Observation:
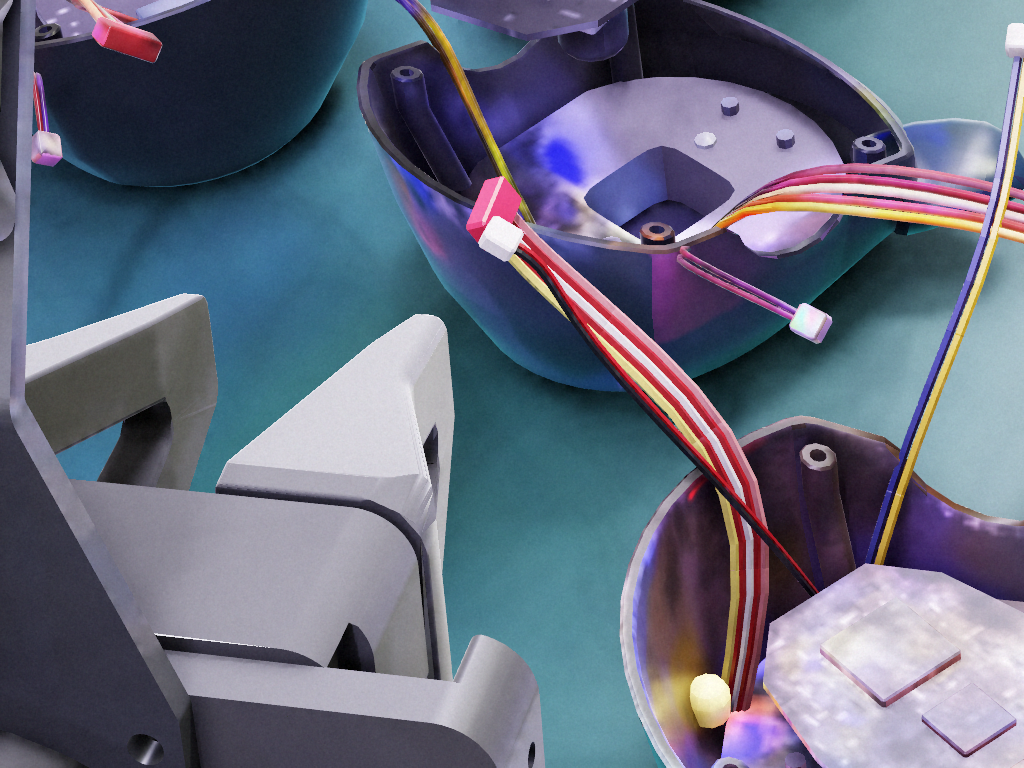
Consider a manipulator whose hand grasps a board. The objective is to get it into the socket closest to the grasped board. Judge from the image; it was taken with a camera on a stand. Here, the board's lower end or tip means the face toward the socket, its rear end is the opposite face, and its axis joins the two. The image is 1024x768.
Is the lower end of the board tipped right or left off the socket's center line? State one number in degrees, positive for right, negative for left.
-2

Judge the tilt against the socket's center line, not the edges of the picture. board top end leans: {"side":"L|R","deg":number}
{"side":"R","deg":2}

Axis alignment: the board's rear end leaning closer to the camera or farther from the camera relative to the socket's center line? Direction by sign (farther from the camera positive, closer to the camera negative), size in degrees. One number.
+2

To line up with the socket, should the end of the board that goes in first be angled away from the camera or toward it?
away

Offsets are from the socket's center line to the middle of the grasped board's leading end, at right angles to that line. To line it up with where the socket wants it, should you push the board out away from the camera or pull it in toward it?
Pull in

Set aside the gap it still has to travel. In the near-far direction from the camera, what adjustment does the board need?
Move it nearer the camera.

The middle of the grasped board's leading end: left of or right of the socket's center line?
Left

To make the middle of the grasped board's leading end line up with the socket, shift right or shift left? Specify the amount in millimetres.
7.9 mm right

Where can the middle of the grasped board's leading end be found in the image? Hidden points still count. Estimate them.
[594, 44]

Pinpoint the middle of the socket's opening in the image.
[658, 194]

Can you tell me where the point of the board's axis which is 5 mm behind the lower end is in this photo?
[592, 20]

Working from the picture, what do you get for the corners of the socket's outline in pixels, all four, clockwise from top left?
[573, 198], [661, 139], [744, 189], [656, 250]

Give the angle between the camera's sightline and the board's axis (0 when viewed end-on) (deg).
55

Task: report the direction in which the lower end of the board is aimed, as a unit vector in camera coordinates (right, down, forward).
[0.08, 0.76, 0.65]

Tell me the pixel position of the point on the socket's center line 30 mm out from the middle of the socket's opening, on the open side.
[642, 58]

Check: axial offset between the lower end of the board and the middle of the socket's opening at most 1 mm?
No

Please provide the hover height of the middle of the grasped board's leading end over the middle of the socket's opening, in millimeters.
30.1

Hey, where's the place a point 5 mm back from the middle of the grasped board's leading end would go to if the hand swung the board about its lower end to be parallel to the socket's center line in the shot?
[590, 20]

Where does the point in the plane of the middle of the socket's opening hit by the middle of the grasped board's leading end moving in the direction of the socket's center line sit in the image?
[611, 180]
